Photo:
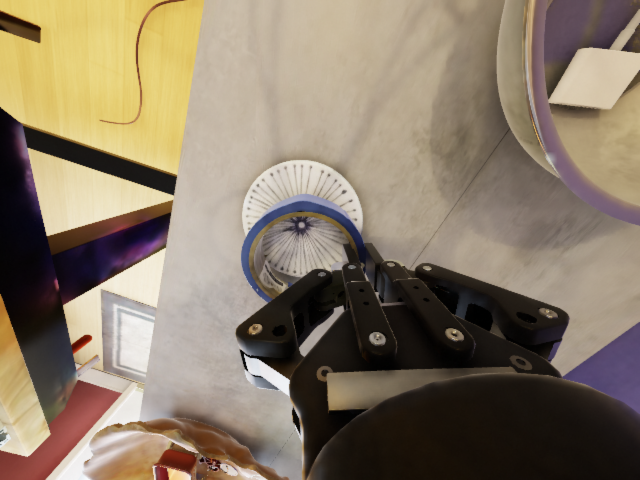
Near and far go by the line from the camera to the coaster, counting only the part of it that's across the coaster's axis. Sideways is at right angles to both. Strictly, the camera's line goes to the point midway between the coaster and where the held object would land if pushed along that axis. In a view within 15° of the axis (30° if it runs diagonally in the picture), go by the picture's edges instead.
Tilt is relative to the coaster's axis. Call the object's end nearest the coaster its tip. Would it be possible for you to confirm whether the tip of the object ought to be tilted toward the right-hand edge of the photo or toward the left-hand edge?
It ought to be tilted toward the right-hand edge.
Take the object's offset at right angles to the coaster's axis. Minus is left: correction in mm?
-10.8 mm
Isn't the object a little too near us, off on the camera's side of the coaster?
No
